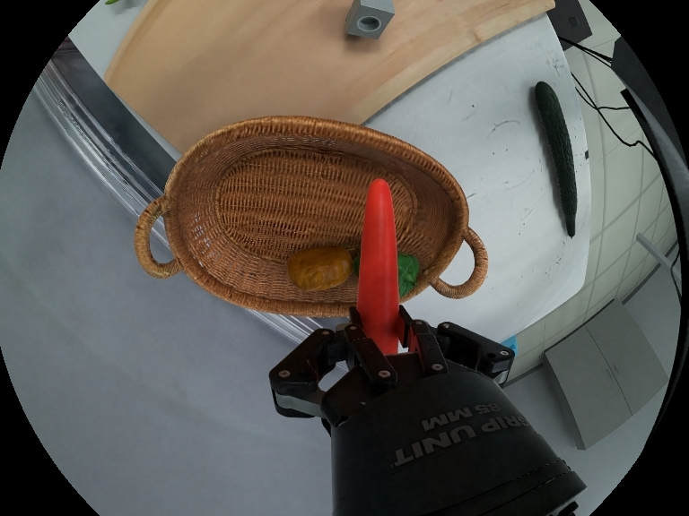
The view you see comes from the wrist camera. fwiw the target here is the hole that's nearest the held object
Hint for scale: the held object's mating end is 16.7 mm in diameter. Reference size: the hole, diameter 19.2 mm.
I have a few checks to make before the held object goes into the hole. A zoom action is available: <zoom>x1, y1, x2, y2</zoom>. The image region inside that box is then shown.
<zoom>160, 0, 530, 370</zoom>
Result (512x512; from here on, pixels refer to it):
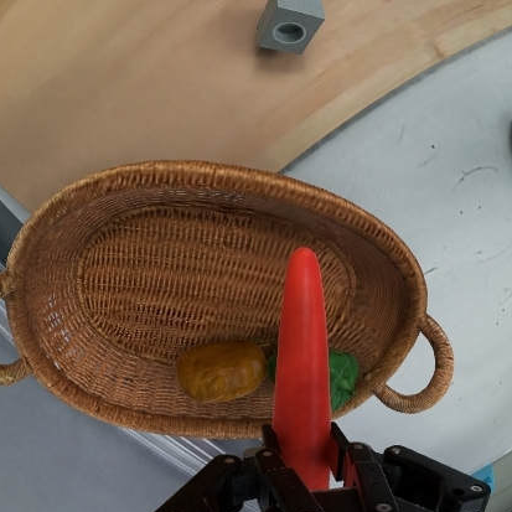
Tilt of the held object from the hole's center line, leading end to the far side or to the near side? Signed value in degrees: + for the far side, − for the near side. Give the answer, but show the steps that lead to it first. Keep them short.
If it were straight, the held object would be seen about 77° from end-on
It's seen about 86° from end-on
Its rear end leans 86 - 77 = 9° to the far side, so its leading end points to the near side
So: -9
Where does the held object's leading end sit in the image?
(303, 247)
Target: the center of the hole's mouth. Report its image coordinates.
(289, 33)
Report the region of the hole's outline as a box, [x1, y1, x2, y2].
[275, 23, 303, 42]
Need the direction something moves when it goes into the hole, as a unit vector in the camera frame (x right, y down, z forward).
[-0.02, -1.00, -0.09]
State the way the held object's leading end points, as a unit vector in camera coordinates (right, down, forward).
[-0.04, -0.97, -0.25]
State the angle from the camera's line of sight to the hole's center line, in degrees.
41°
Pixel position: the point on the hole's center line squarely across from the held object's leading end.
(306, 246)
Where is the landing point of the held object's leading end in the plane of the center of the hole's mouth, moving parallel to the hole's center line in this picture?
(286, 35)
